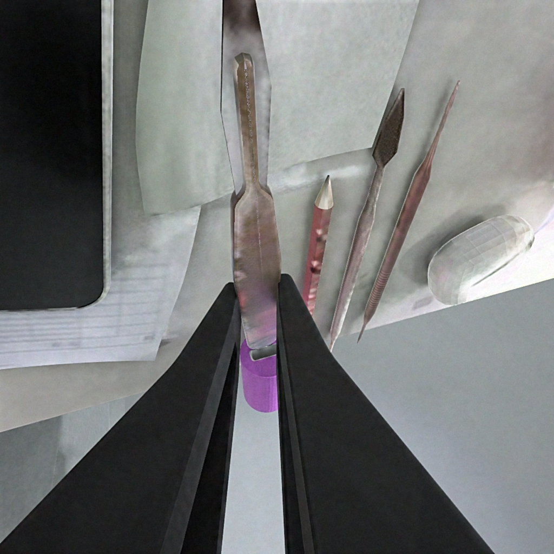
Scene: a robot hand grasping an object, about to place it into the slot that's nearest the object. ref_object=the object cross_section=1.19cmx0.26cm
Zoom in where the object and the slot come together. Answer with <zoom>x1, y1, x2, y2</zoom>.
<zoom>180, 230, 360, 410</zoom>
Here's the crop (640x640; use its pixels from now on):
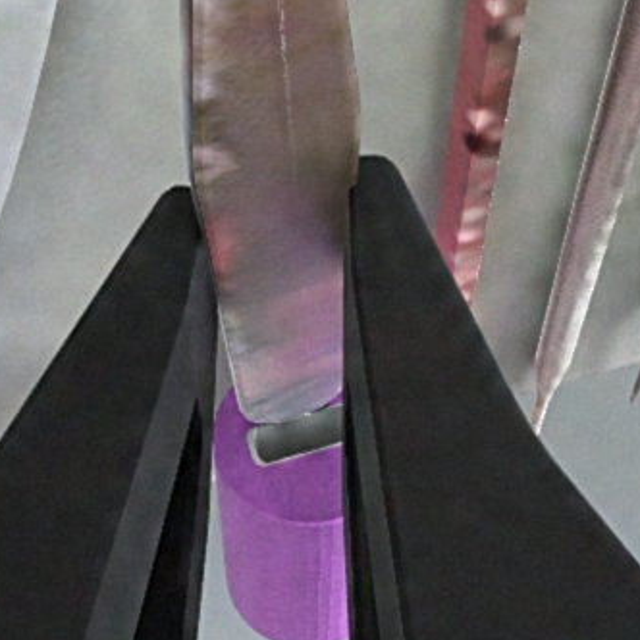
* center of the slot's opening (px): (309, 432)
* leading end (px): (292, 409)
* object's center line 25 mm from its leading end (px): (289, 357)
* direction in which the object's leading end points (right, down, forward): [-0.02, 0.38, 0.92]
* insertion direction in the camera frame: [-0.03, 0.65, 0.76]
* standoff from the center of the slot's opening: 13 mm
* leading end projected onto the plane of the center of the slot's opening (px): (293, 461)

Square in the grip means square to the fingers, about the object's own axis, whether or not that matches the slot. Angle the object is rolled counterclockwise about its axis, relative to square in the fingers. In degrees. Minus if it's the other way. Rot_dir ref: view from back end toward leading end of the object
+18

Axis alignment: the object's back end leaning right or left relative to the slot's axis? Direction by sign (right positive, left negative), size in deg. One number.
0

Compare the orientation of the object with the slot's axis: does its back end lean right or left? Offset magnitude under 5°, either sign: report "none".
none

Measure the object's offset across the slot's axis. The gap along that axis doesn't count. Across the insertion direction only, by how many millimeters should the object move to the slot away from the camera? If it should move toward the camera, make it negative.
+4 mm

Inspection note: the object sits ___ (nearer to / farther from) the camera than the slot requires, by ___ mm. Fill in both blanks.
Nearer to, 4 mm

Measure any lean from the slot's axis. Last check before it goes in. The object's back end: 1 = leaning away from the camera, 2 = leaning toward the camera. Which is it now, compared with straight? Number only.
2

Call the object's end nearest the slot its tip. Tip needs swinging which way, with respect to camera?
Toward the camera.
